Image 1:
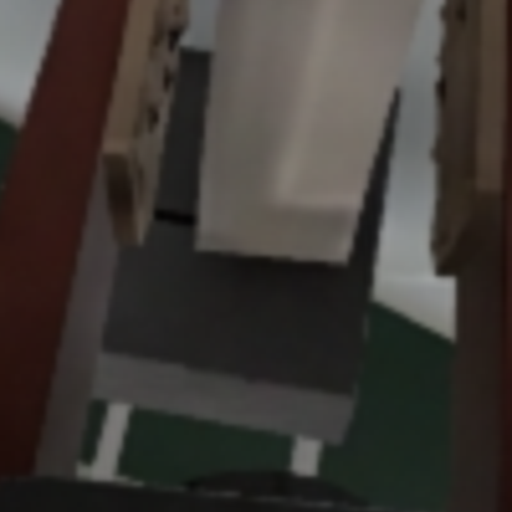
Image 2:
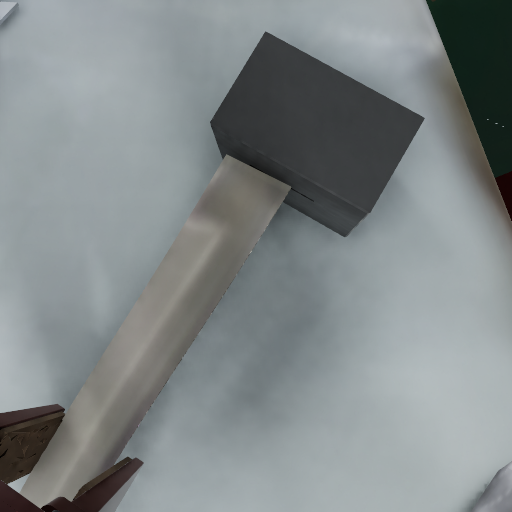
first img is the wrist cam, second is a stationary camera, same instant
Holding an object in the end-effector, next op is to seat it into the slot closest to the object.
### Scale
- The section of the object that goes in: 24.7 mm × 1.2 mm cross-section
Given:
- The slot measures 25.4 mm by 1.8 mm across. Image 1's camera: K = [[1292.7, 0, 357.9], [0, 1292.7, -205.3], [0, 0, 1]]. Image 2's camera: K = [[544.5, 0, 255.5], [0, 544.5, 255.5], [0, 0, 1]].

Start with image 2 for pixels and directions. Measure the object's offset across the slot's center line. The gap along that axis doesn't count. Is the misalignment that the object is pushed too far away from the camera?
No
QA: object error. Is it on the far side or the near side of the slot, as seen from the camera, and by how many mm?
Near side, 1.9 mm
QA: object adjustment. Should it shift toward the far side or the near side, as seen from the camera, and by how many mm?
Far side, 1.9 mm
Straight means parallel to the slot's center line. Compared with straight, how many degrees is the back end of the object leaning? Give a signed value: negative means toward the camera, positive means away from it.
+2.0°
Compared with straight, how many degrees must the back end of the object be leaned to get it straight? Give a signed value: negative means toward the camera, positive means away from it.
-2.0°
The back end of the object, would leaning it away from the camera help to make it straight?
No
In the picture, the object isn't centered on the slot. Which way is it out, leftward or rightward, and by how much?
Leftward, 8.7 mm
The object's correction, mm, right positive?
8.7 mm
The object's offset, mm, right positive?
-8.7 mm
